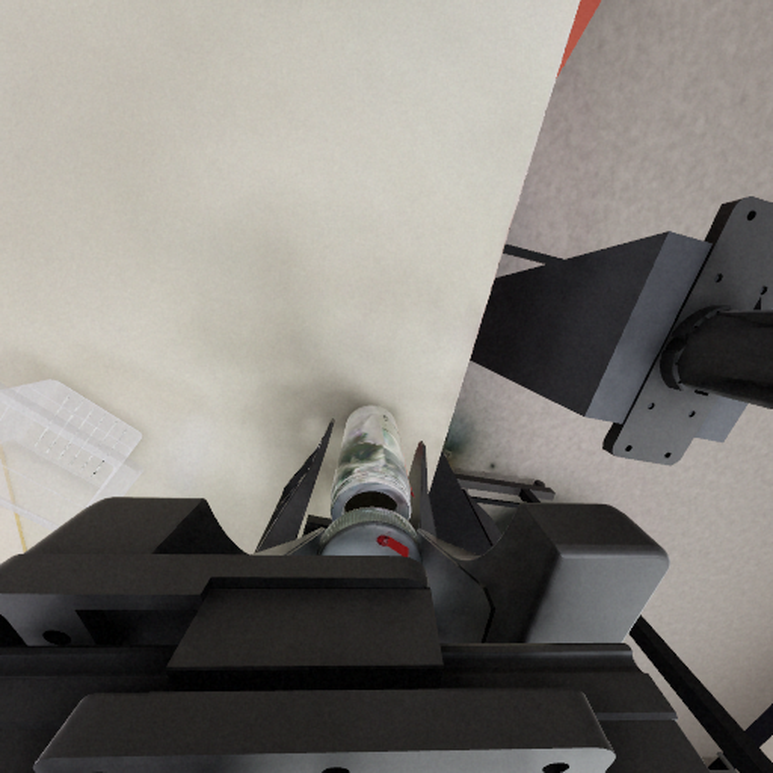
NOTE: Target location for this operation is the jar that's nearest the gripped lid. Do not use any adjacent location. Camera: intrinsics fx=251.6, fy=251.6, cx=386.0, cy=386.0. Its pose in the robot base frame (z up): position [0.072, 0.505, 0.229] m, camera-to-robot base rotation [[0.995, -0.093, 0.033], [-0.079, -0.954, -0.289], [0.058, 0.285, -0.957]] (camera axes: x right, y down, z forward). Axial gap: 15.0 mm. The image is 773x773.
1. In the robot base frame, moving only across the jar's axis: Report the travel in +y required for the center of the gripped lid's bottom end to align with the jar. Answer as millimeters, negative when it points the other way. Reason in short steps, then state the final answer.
Move right ≈ 0.6 mm, along [0.99, -0.10, 0.00]
Move away from the camera ≈ -8.9 mm, along [-0.10, -0.99, 0.00]
y: 0.6 × -0.1 + -8.9 × -0.99 = 8.8 mm
Answer: +8.8
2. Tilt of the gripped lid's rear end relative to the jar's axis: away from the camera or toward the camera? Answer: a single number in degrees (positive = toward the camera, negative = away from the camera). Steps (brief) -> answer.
If it were straight, the gripped lid would be seen about 50° from end-on
It's seen about 43° from end-on
Its rear end leans 50 - 43 = 7° toward the camera, so its leading end points away from the camera
Answer: +7
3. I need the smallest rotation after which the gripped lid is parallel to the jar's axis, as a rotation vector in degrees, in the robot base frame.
[7, -2, 0]
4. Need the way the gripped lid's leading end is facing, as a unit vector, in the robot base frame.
[-0.03, -0.12, -0.99]
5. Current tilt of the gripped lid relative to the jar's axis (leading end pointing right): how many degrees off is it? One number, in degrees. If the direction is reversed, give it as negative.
-1
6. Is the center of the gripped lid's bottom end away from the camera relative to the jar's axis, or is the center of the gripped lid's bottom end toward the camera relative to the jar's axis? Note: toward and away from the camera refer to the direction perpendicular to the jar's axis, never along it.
away
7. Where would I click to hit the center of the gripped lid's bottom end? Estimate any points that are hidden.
(369, 551)
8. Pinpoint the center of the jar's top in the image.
(370, 515)
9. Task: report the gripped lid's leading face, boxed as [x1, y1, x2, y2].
[318, 505, 419, 594]
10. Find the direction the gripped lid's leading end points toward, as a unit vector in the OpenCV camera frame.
[-0.08, -0.17, 0.98]
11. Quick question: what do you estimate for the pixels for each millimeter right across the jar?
1.8
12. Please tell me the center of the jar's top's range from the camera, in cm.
16.0 cm
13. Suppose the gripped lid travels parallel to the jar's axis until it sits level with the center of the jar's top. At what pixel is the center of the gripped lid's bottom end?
(369, 528)
